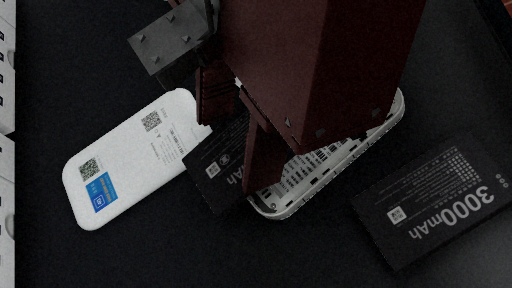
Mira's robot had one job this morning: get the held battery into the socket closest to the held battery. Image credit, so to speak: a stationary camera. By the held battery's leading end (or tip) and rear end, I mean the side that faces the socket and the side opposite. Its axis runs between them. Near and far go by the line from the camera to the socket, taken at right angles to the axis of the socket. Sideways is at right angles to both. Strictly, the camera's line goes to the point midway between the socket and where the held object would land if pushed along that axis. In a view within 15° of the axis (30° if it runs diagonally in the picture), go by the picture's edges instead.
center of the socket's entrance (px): (306, 127)
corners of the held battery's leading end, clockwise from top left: (186, 162), (277, 81), (321, 134), (221, 220)
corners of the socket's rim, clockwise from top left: (233, 144), (330, 61), (384, 109), (280, 199)
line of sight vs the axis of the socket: 33°
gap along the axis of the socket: 5.5 mm
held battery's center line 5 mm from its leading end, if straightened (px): (247, 145)
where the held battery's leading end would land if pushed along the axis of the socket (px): (253, 153)
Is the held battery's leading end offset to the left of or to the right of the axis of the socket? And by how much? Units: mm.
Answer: 33.7 mm left
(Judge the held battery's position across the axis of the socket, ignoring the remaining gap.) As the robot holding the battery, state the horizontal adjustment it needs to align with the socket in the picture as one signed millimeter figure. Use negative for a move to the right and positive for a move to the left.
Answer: -33.7 mm
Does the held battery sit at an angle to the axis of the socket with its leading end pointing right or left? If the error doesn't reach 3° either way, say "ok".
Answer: right
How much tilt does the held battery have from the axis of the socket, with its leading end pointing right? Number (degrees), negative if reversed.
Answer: 7
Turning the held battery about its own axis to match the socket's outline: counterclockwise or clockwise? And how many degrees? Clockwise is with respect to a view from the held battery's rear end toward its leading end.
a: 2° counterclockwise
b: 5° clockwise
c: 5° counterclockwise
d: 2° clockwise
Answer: c
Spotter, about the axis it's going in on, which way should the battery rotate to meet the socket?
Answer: Counterclockwise
